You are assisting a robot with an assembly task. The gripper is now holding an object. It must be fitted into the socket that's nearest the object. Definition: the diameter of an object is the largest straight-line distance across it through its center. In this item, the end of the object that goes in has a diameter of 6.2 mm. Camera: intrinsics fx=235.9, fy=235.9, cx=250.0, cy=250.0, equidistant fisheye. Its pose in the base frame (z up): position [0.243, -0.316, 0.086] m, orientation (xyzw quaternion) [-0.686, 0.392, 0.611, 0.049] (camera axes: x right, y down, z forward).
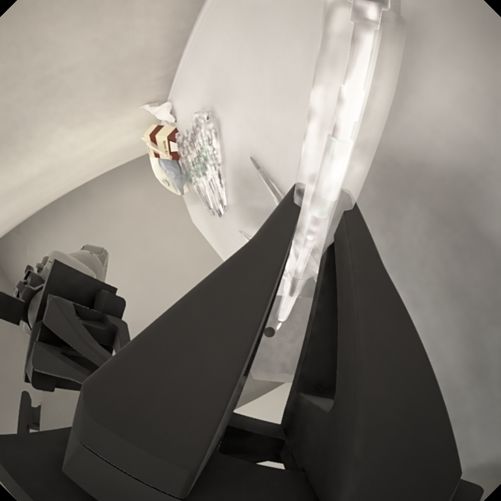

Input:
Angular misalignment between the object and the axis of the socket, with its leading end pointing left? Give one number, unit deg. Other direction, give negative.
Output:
+5
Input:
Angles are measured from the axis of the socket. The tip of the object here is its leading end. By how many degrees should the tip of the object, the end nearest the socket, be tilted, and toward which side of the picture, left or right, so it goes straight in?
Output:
5° to the right
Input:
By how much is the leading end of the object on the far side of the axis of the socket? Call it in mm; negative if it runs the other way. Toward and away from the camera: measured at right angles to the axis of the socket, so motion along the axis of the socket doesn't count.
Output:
-1.4
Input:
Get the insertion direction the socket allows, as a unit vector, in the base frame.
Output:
[-1.00, 0.00, 0.00]
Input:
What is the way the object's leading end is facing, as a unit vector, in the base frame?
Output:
[-0.99, 0.00, 0.12]
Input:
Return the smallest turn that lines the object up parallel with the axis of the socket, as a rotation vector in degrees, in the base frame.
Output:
[0, -7, 0]
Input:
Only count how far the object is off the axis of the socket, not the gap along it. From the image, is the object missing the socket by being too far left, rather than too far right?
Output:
No
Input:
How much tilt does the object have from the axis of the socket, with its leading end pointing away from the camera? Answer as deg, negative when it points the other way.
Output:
-4
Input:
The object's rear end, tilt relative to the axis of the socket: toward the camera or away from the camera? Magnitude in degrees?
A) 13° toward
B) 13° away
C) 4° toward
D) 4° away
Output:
D
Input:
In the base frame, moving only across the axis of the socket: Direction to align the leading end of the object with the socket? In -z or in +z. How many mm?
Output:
2.7 mm +z
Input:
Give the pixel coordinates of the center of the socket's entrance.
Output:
(269, 332)
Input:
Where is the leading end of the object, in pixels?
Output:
(277, 327)
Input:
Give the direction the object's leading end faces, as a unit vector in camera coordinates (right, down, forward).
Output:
[-0.05, 0.64, 0.76]
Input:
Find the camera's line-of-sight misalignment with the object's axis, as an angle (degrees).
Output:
23
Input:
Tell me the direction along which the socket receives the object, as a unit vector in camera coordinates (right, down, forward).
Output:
[0.05, 0.60, 0.80]
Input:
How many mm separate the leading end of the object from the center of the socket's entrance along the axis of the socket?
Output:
15.2 mm
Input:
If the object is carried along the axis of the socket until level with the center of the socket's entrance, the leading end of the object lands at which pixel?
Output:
(276, 334)
